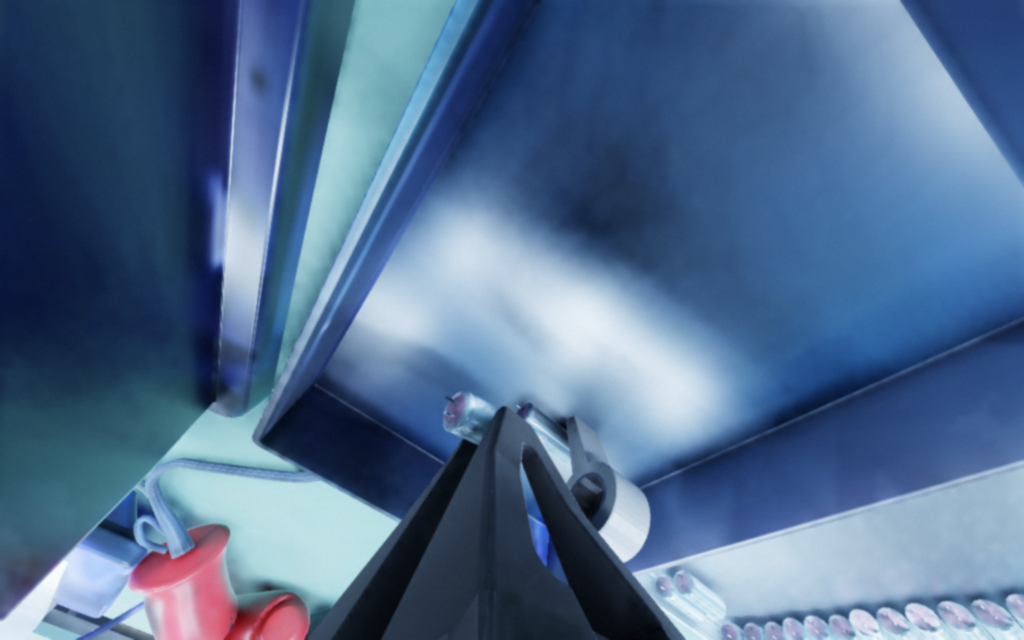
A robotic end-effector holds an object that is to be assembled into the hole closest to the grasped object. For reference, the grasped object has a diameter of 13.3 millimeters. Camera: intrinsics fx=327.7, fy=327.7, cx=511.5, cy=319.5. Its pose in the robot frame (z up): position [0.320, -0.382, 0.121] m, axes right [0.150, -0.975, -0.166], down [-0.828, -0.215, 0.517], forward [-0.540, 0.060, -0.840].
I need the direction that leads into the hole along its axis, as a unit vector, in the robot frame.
[-0.52, -0.85, 0.00]

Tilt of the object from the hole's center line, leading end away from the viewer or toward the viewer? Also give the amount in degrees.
away, 18°

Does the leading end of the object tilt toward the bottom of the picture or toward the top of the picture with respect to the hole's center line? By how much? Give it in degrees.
up, 6°

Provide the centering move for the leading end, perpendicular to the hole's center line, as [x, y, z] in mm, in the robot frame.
[2.4, -1.4, 7.2]

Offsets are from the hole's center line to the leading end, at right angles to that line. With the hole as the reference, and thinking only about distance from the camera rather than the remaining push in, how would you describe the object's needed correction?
Closer to the camera

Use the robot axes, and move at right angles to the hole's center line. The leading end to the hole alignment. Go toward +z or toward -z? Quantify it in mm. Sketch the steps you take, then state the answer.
Move toward the bottom of the picture ≈ 3.4 mm, along [-0.58, 0.35, 0.74]
Move away from the viewer ≈ -6.9 mm, along [-0.63, 0.38, -0.68]
z: 3.4 × 0.74 + -6.9 × -0.68 = 7.2 mm
Answer: +z, 7.2 mm
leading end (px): (535, 451)
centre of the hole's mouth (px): (585, 497)
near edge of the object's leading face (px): (547, 458)
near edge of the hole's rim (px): (599, 507)
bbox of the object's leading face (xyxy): [522, 433, 550, 470]
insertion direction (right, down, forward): [0.75, 0.62, 0.23]
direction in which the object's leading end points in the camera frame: [0.66, 0.53, 0.53]
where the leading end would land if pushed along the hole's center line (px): (580, 482)
